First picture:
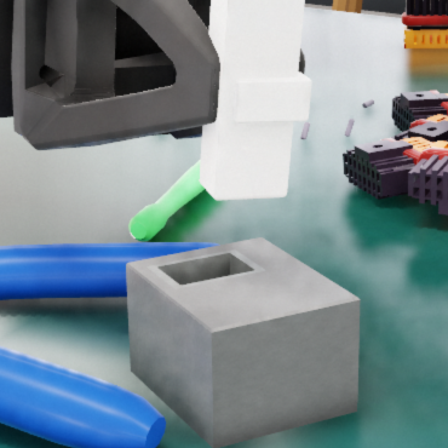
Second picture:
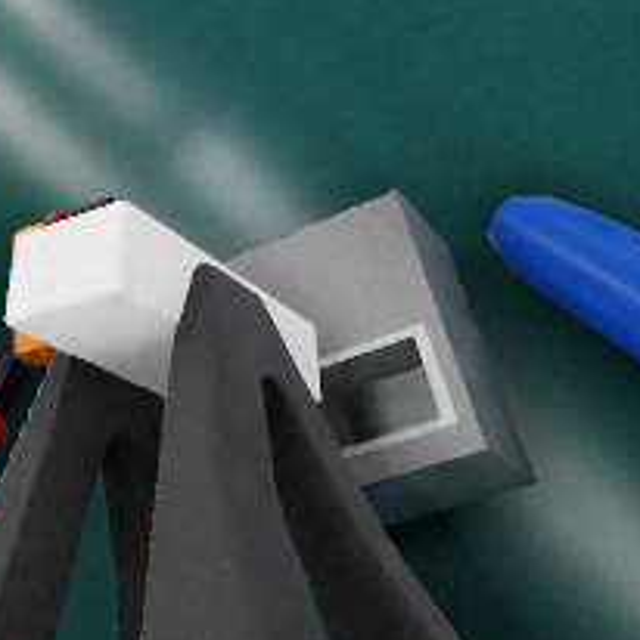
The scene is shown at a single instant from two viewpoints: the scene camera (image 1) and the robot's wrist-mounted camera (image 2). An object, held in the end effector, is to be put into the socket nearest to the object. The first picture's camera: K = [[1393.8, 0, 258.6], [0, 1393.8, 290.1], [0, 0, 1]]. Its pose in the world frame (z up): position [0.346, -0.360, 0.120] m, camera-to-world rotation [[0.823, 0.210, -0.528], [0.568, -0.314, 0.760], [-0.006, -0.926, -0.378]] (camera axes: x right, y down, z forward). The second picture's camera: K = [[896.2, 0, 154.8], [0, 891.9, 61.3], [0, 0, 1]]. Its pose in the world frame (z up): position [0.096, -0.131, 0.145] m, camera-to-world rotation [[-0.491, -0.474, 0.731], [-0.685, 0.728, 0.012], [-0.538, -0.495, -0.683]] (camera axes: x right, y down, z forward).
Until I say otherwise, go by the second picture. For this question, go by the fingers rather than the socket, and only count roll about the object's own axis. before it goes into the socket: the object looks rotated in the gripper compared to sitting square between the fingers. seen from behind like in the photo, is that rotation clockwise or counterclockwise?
clockwise
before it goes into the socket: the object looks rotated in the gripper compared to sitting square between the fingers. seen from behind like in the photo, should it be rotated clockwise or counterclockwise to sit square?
counterclockwise
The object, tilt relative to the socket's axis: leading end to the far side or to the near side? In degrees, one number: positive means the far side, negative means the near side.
-5.0
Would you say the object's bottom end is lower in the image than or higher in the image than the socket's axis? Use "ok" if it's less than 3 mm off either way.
lower
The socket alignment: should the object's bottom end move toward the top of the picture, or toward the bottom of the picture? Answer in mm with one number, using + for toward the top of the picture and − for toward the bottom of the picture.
+6
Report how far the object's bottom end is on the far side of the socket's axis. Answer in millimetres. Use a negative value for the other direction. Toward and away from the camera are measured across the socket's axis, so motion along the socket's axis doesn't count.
+7
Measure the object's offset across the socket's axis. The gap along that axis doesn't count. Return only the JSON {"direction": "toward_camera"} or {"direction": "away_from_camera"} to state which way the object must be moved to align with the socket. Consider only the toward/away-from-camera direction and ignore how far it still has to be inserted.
{"direction": "toward_camera"}
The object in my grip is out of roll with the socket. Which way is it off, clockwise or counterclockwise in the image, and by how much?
Clockwise, by 8.7°.
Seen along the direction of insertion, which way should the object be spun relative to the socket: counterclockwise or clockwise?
It should be spun counterclockwise.
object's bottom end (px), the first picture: (242, 191)
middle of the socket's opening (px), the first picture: (205, 268)
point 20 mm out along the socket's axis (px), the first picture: (204, 188)
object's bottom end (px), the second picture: (268, 375)
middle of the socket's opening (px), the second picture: (370, 394)
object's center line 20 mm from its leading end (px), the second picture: (194, 334)
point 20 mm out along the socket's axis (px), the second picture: (320, 361)
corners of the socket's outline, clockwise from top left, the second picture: (307, 372), (414, 335), (441, 417), (327, 453)
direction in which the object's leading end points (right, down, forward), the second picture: [0.60, 0.51, 0.62]
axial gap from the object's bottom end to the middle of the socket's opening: 18 mm
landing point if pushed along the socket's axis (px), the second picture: (317, 403)
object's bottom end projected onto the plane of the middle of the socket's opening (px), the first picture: (243, 263)
